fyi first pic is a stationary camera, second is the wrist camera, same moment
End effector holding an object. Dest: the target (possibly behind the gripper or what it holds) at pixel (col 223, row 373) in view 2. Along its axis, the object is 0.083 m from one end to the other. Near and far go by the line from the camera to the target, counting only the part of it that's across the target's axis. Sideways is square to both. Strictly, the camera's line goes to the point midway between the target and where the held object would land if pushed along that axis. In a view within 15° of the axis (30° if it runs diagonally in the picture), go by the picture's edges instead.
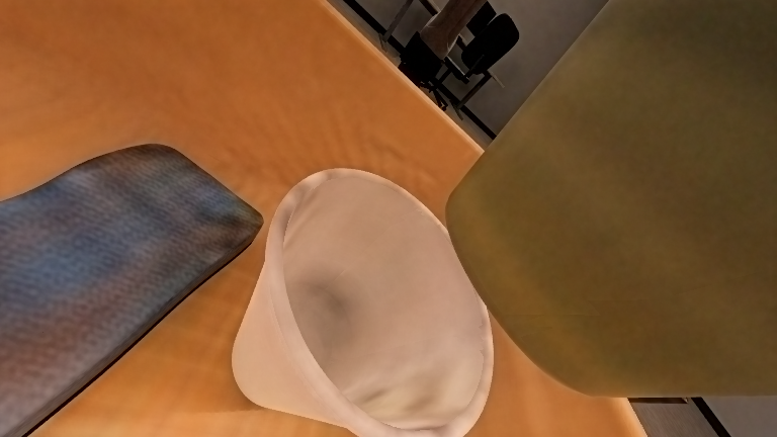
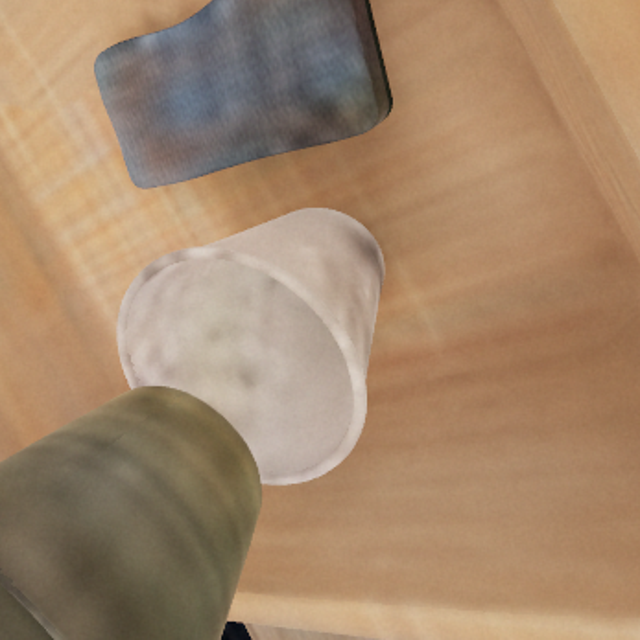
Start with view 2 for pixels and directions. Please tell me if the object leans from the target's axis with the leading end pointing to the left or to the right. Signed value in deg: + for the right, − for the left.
0

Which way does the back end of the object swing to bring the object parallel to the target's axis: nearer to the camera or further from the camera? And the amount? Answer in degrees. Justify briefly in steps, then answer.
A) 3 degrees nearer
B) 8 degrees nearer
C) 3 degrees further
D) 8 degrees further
If it were straight, the object would be seen about 50° from end-on
It's seen about 47° from end-on
Its back end leans 50 - 47 = 3° nearer to the camera, so its leading end points further from the camera
So: C

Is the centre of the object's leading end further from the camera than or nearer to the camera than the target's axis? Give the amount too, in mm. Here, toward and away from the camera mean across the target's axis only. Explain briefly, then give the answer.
View 2: leading end at (181,459), target at (223,373)
View 1: leading end at (514,274), target at (407,269)
Let g be the gap along the axis, d the offset away from view 2's camera, and s the offset to the right in view 2
s ≈ 7.5 mm
In view 2 it looks 28.7 mm out along the axis: 0.66 g + 0.75 d - 0.02 s = 28.7
In view 1 it looks 22.8 mm out along the axis: 0.79 g - 0.22 d + 0.57 s = 22.8
Solving: g = 27.4 mm, d = 14.3 mm
So: 14.3 mm further
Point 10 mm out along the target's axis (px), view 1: (429,255)
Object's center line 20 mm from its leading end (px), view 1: (594,230)
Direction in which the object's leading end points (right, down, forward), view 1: [-0.60, 0.60, 0.53]
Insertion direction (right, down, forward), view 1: [-0.62, 0.55, 0.56]
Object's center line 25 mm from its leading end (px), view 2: (138,510)
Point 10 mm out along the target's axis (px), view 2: (209,388)
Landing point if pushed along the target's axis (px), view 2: (220,412)
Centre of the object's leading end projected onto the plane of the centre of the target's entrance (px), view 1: (437,309)

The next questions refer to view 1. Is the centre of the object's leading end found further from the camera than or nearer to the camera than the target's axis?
Further

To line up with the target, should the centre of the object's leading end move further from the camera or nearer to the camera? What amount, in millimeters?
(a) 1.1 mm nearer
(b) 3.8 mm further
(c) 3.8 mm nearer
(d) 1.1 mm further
c
